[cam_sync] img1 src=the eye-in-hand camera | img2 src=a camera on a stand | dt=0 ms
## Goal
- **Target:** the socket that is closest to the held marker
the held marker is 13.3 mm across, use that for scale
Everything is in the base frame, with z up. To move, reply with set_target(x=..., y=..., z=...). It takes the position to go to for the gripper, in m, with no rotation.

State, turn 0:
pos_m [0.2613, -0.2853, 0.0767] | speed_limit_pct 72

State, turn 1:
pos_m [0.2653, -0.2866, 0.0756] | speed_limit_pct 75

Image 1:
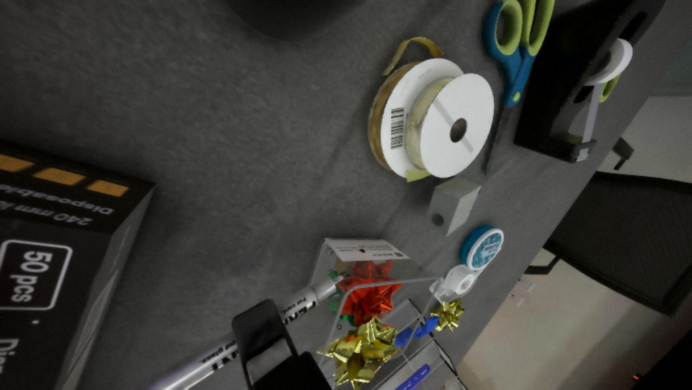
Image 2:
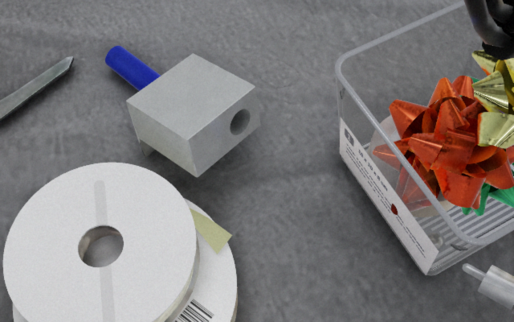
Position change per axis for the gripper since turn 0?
[0.0040, -0.0013, -0.0011]
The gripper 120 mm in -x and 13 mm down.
set_target(x=0.1453, y=-0.2866, z=0.0626)
